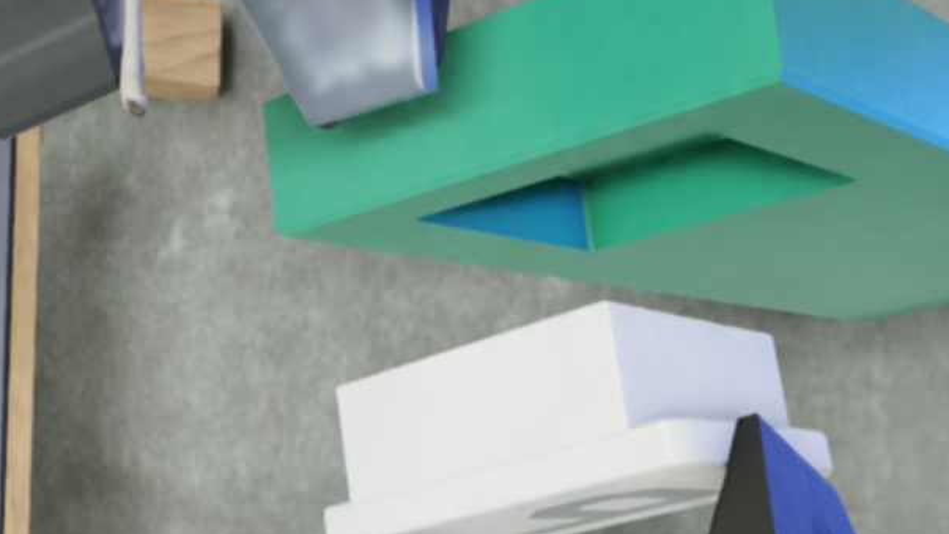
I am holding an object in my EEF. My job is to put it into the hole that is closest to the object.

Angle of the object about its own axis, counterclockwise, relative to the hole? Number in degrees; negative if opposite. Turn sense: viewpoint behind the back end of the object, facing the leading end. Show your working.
Across its leading end, its midline runs from (434, 396) to (696, 316)
Matched to the hole, that would run from (433, 396) to (696, 317)
So it's rolled about 0°
=> 0
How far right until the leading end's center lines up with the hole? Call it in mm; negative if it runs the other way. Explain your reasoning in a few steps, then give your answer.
Leading end at (557, 359), hole at (641, 199)
Gap along the axis ≈ 13.5 mm
Pushed straight in, it lands at (534, 174)
Its miss has a component of 102.4 px left
Scale that way ≈ 13.24 px/mm
Offset = 102.4 / 13.24 = 7.7 mm
=> +7.7
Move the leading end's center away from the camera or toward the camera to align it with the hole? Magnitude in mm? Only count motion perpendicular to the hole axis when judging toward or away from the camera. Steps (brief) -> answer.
Leading end at (557, 359), hole at (641, 199)
Gap along the axis ≈ 13.5 mm
Pushed straight in, it lands at (534, 174)
Its miss has a component of 39.2 px toward the camera
Scale that way ≈ 3.17 px/mm
Offset = 39.2 / 3.17 = 12.4 mm
=> away, 12.4 mm
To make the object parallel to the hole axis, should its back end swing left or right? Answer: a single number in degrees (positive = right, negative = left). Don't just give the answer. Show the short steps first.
Leading end at (557, 359)
10 mm back along its center line: (579, 498)
If it were straight, that would be at (575, 500)
The difference has a component of 4.9 px right
At about 14.4 px/mm, that's 4.9 / 14.4 = 0.3 mm
Its back end leans asin(0.3 / 10) = 2° that way, so its leading end points left
=> -2
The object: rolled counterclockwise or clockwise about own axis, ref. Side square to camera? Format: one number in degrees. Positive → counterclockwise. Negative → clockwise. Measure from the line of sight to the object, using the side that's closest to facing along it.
+34
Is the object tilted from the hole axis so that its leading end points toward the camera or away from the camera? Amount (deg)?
away, 4°
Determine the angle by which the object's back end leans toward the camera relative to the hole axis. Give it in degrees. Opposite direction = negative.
+4
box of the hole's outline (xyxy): [413, 130, 859, 251]
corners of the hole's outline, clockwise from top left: (413, 219), (707, 130), (859, 180), (591, 251)
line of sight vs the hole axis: 77°
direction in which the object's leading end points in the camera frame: [-0.15, -0.96, 0.22]
